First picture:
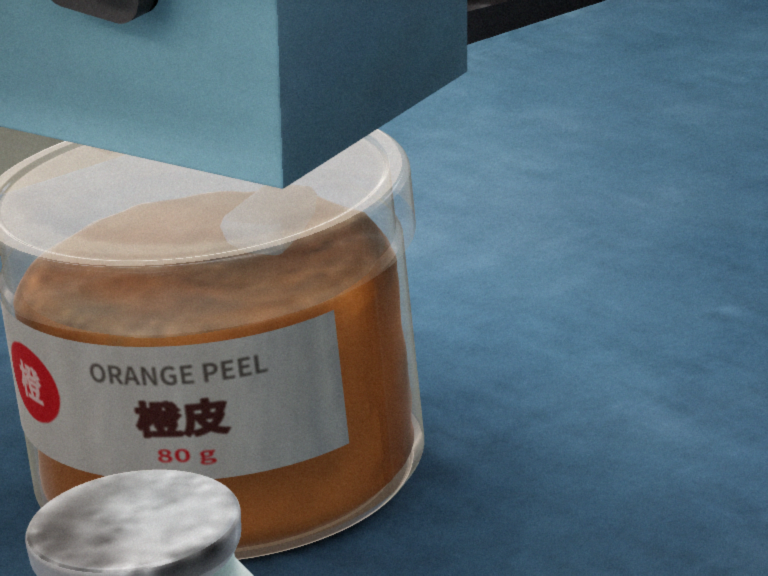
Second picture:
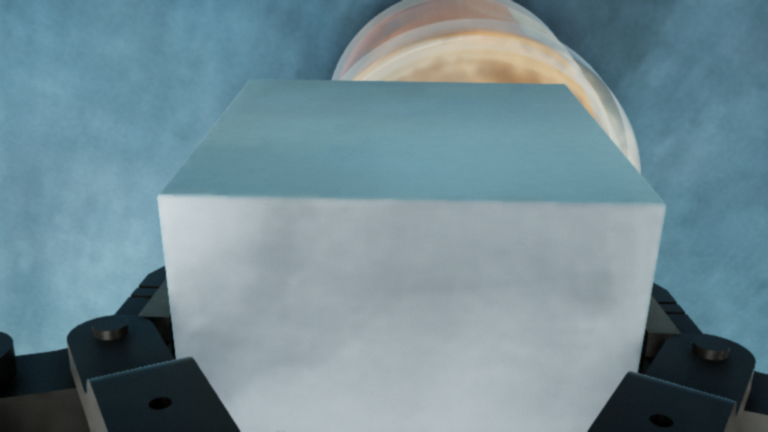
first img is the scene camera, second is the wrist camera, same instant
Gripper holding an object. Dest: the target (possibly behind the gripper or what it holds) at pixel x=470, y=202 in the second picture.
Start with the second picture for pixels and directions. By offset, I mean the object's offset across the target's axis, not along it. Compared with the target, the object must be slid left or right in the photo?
Right
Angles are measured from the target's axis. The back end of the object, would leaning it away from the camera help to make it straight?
Yes
